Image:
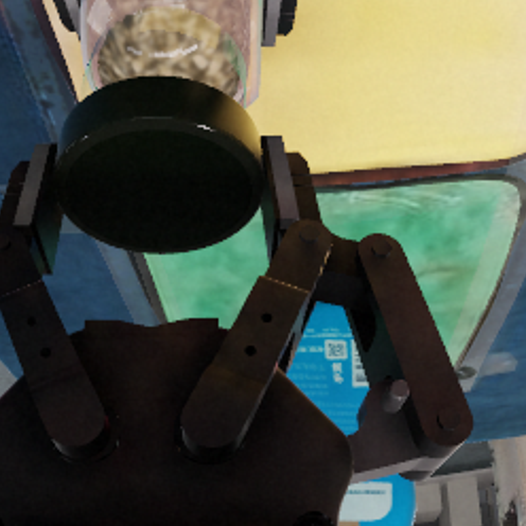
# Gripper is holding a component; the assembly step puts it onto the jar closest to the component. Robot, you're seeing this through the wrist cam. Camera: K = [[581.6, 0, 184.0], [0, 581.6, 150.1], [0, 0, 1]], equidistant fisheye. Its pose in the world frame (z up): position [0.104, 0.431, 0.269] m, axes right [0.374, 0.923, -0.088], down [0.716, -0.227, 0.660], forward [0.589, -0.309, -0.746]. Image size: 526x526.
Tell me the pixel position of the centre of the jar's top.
(165, 84)
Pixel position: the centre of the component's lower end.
(159, 153)
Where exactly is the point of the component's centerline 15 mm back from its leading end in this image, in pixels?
(158, 188)
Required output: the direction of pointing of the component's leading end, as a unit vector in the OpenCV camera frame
[-0.01, -0.72, 0.69]
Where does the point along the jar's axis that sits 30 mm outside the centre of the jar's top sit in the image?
(155, 136)
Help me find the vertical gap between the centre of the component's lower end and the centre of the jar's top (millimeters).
38 mm
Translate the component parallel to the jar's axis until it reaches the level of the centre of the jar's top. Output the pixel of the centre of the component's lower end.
(172, 84)
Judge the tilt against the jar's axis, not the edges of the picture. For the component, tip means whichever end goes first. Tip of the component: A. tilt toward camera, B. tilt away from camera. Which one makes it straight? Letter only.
B
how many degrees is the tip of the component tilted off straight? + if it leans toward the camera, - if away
+4°
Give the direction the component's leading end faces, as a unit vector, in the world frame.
[-0.11, -0.06, -0.99]
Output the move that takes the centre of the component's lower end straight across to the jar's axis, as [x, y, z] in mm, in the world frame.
[-0.8, -2.4, 0.0]
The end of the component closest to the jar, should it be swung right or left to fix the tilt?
It should be swung right.
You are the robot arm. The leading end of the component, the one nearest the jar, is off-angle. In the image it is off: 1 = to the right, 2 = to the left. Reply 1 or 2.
2
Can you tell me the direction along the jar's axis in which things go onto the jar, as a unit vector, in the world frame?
[0.00, 0.00, -1.00]
